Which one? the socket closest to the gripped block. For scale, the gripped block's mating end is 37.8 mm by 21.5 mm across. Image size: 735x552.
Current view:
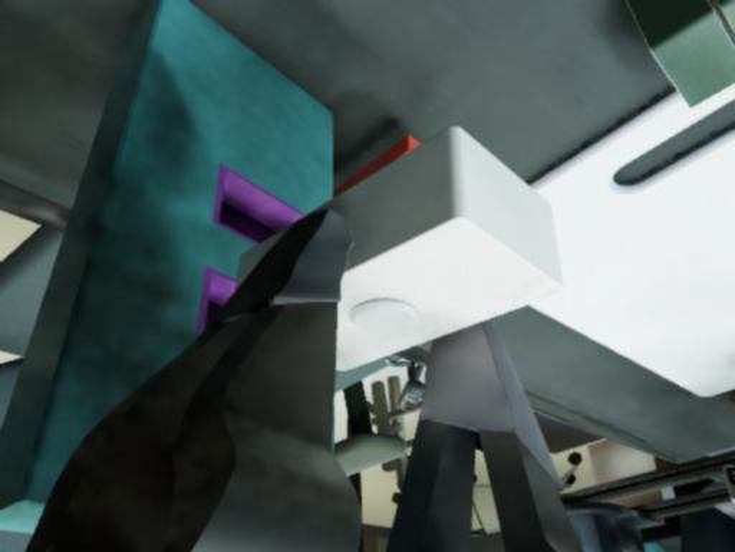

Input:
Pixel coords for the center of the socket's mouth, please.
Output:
[262, 328]
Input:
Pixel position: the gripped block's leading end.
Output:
[289, 316]
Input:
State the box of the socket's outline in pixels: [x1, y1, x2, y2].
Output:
[202, 272, 310, 380]
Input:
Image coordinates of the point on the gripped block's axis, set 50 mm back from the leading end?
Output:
[433, 250]
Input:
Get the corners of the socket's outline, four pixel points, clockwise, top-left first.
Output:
[212, 272], [310, 318], [309, 380], [202, 339]
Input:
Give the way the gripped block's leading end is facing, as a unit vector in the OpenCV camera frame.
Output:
[-0.71, 0.33, 0.62]
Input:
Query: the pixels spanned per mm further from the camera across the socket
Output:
2.4
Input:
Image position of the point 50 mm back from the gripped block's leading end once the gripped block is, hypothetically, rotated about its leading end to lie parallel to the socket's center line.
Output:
[435, 233]
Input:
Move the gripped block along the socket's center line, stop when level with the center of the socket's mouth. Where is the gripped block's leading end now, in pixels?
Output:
[245, 341]
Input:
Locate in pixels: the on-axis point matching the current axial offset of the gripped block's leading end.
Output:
[305, 303]
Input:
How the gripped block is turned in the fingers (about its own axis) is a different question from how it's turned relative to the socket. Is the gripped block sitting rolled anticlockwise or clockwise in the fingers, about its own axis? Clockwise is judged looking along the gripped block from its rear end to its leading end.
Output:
anticlockwise
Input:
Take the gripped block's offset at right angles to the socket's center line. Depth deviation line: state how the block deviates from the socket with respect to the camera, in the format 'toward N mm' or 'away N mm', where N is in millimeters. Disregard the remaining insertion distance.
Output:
toward 8.4 mm
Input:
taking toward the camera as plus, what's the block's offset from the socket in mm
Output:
+8.4 mm
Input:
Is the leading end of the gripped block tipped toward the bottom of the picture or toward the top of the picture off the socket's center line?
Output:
up
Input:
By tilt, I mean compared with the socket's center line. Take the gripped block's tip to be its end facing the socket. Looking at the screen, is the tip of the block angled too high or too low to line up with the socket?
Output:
Too high
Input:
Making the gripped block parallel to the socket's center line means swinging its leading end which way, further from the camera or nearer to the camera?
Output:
nearer
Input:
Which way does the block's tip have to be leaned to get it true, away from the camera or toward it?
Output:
Toward
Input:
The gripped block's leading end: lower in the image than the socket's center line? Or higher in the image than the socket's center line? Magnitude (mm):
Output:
lower, 1.1 mm
